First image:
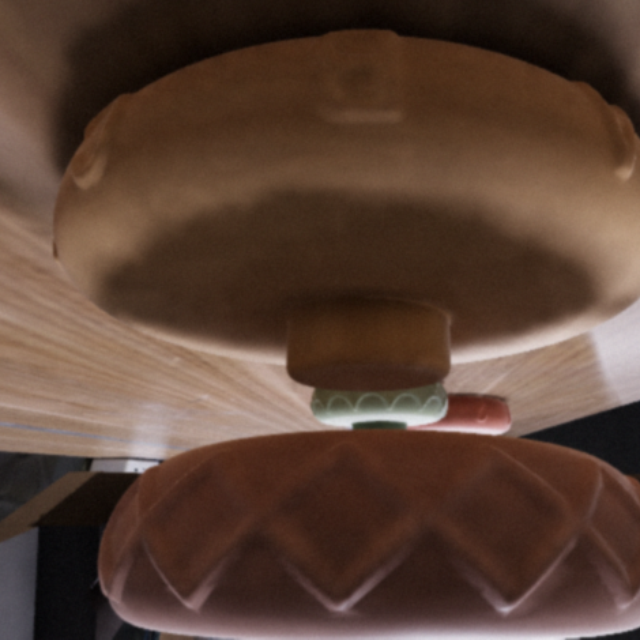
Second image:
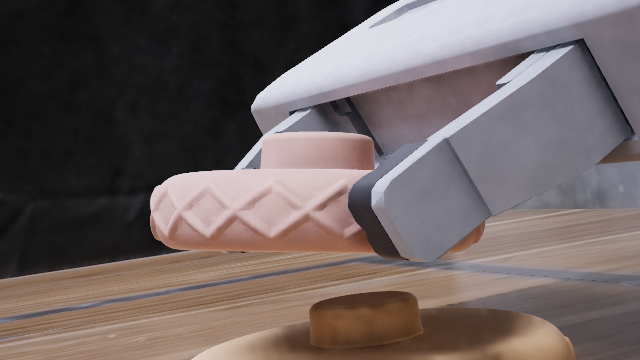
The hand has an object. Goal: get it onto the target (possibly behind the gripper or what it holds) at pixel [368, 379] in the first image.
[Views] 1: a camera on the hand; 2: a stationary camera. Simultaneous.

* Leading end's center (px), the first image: [385, 479]
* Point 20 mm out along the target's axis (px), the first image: [367, 538]
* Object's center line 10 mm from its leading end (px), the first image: [385, 557]
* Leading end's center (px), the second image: [316, 250]
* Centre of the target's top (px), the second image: [362, 299]
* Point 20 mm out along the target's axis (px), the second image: [352, 215]
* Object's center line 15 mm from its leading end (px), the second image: [317, 185]
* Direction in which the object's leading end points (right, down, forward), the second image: [-0.01, 1.00, -0.05]
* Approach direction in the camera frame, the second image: [0.12, 0.99, 0.02]
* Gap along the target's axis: 13.4 mm
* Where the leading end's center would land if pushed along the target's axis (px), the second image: [323, 308]
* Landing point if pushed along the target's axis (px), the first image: [384, 391]
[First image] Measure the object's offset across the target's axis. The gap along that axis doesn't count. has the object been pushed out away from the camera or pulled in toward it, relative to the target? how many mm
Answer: pushed out away from the camera, 11.4 mm
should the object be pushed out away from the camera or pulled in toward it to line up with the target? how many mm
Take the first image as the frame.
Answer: pulled in toward the camera, 11.4 mm
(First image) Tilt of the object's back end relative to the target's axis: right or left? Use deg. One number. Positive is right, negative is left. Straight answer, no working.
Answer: -1
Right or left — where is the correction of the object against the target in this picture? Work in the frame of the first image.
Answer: Left
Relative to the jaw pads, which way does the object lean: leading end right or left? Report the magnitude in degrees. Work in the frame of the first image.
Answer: 0°
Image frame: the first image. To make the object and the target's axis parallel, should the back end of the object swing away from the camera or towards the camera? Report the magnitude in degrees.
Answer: 9° away
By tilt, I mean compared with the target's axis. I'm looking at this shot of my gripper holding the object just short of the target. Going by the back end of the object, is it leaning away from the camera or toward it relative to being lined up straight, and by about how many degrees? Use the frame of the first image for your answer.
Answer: Toward the camera, 9°
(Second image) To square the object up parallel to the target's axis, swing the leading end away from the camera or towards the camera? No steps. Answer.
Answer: Away
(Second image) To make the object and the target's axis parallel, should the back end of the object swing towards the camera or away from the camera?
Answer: Towards
